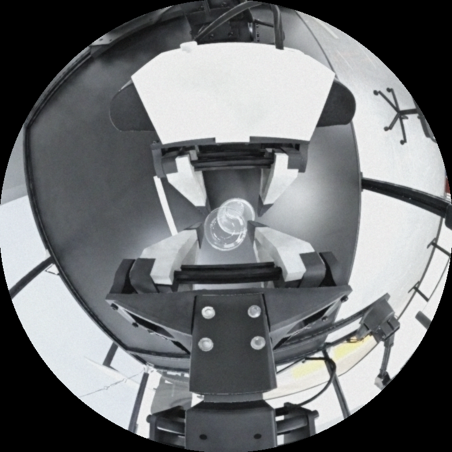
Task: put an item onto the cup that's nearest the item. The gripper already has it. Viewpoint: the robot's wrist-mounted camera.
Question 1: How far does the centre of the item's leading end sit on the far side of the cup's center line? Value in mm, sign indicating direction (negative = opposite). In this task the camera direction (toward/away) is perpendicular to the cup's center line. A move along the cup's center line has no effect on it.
7.5

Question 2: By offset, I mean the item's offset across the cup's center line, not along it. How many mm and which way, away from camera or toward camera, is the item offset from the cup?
7.5 mm away from the camera.

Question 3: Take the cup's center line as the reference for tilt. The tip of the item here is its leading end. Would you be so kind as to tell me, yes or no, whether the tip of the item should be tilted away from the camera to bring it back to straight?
No

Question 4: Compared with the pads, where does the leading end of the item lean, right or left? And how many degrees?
Hard to tell from this view: somewhere between 18° left and 13° right. I'd look again from closer, or from another side.
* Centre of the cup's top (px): (236, 217)
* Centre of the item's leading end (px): (225, 228)
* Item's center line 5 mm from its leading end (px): (225, 228)
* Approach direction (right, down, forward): [-0.01, -0.35, 0.94]
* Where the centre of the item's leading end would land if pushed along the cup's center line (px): (225, 224)
